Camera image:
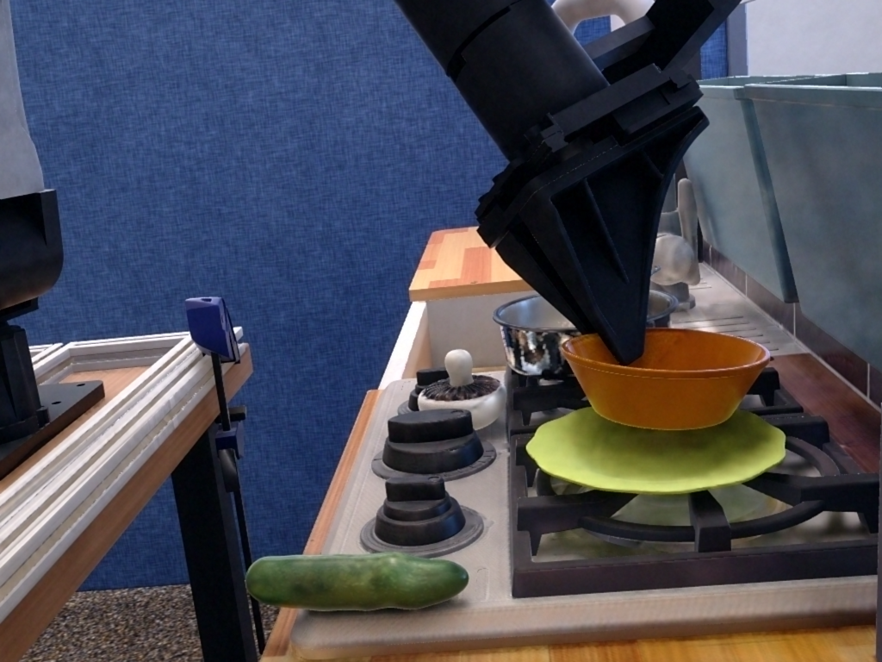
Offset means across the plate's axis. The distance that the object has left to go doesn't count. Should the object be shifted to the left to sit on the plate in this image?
No

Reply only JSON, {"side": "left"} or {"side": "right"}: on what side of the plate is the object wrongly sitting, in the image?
{"side": "left"}

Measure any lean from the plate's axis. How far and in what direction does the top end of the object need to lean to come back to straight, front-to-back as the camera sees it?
3.6° toward the camera

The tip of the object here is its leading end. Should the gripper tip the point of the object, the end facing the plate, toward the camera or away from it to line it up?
Away from it

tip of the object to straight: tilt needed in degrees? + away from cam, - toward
+3.6°

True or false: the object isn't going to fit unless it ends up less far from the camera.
True

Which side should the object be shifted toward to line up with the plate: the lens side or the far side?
the lens side

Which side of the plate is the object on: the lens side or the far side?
the far side

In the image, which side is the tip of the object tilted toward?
Left

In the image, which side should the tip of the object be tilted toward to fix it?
Right

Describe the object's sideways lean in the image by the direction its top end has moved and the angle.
Right, 5.5°
